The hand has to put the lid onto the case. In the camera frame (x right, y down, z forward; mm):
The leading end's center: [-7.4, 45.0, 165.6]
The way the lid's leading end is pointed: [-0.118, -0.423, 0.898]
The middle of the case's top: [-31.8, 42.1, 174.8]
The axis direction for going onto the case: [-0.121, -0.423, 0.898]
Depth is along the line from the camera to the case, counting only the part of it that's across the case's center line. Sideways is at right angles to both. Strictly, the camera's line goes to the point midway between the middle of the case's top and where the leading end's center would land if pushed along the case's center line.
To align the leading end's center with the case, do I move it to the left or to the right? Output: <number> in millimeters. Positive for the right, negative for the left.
-23.0
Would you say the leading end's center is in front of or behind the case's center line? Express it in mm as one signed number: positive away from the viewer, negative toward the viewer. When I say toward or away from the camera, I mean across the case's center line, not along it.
-1.9
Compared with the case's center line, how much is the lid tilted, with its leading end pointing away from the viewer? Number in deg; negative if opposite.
0
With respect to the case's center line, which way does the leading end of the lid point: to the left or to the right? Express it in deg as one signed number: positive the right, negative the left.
0
